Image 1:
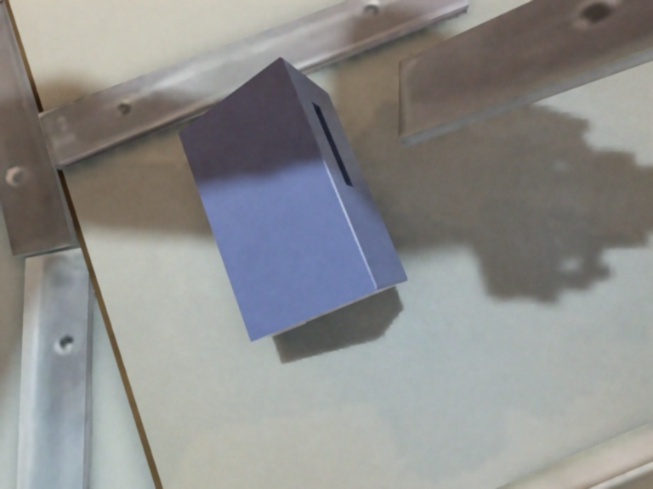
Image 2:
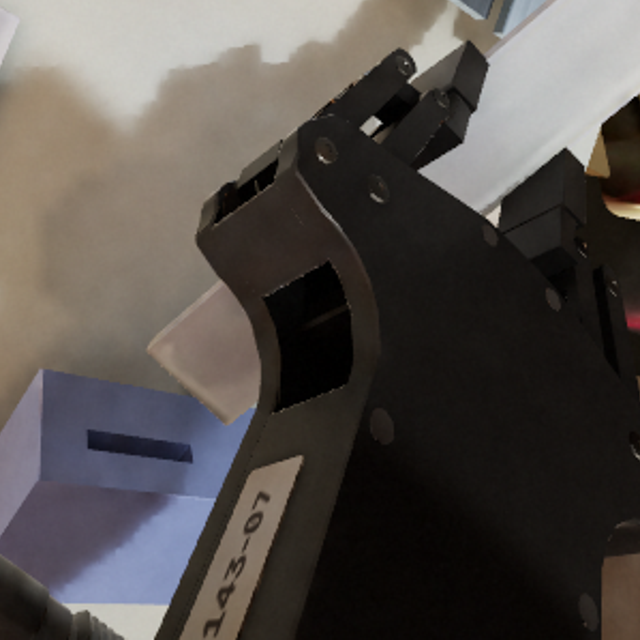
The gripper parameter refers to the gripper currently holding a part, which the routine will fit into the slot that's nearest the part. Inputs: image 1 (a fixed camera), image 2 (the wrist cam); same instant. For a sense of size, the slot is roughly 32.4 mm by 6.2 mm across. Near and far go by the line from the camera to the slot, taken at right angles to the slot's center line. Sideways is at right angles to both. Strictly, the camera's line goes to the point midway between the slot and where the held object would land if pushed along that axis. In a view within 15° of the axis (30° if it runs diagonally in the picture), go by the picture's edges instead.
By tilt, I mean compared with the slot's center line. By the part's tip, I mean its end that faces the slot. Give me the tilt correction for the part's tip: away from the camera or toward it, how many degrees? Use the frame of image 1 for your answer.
Toward the camera, 10°
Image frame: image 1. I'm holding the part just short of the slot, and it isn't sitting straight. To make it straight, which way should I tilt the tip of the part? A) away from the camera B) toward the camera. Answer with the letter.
B
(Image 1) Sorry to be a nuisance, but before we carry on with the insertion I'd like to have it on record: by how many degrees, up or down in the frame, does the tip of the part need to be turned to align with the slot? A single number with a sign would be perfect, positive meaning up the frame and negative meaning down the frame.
-9°
